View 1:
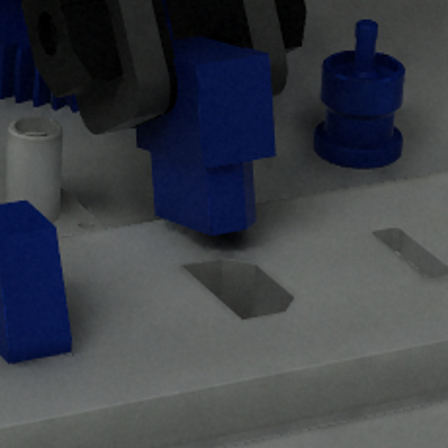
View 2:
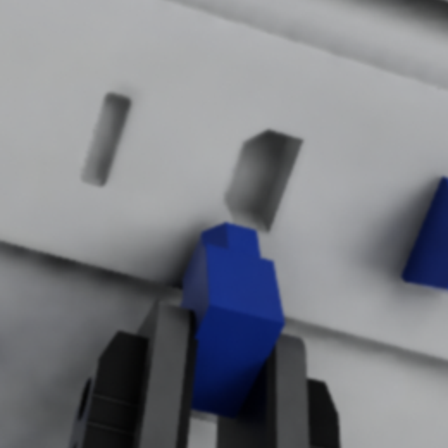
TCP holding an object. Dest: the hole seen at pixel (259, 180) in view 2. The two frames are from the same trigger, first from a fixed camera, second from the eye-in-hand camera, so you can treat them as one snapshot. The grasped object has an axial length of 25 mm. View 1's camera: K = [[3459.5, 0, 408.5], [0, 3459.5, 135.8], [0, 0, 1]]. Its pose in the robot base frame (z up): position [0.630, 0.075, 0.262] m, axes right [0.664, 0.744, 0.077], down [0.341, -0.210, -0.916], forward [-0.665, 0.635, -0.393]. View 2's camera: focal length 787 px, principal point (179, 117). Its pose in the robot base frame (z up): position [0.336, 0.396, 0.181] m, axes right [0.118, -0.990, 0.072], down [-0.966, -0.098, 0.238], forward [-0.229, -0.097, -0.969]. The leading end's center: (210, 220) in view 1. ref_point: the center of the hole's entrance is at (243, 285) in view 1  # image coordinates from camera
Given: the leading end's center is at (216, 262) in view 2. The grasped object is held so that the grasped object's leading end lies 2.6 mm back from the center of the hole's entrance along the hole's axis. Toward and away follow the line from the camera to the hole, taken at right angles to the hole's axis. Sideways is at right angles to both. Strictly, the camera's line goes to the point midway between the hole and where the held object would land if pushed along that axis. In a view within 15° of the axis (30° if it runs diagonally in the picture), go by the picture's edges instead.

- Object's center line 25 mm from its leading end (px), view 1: (198, 52)
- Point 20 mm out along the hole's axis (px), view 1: (251, 157)
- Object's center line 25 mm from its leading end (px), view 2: (224, 363)
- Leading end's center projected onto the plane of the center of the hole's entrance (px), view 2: (214, 256)
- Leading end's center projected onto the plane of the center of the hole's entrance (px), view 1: (209, 236)
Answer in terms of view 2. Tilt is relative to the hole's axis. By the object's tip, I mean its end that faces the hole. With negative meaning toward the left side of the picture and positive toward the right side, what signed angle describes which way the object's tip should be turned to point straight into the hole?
-8°
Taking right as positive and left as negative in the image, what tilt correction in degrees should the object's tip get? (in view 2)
-8°
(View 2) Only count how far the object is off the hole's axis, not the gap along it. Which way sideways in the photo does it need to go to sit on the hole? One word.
right
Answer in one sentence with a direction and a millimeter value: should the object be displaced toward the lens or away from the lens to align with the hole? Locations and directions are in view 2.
It should be displaced 10.8 mm toward the lens.
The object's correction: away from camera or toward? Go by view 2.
Toward the camera.
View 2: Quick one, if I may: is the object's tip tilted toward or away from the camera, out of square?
Toward
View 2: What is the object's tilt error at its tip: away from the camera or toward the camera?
The tip is off by 11° toward the camera.
